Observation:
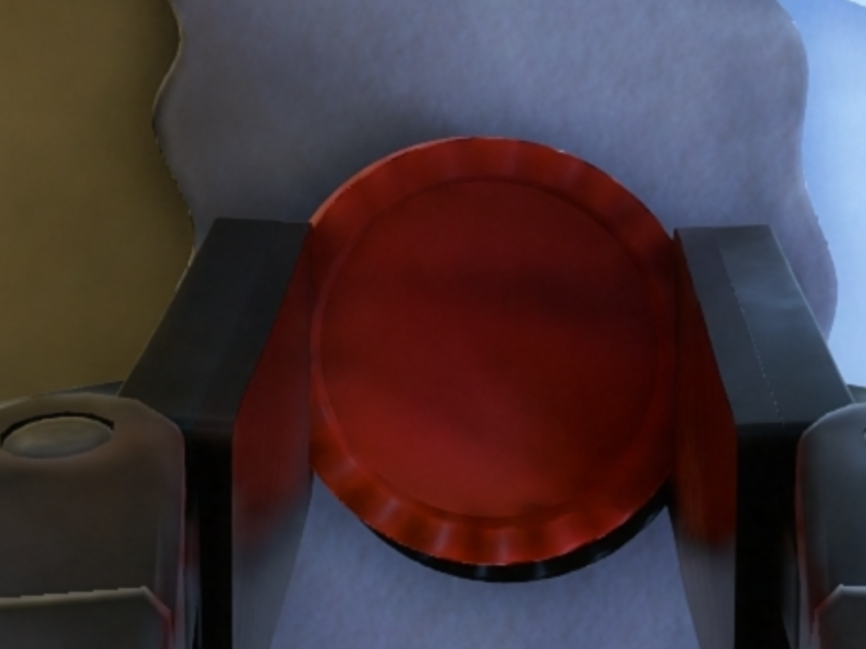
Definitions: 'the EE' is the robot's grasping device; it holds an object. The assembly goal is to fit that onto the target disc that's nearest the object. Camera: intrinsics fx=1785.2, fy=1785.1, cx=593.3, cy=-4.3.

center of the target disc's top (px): [508, 390]
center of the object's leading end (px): [482, 340]
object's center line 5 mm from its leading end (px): [481, 351]
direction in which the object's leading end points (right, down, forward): [-0.05, 0.04, 1.00]
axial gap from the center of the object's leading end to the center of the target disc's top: 3.9 mm
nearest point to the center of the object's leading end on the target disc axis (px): [508, 404]
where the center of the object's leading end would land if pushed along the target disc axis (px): [482, 328]
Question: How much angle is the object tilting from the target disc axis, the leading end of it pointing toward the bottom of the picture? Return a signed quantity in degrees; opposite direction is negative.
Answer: 4.9
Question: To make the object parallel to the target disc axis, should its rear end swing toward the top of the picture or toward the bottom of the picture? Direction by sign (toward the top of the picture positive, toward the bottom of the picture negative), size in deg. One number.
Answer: -4.9
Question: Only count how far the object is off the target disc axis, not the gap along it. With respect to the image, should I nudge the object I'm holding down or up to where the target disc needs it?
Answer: down
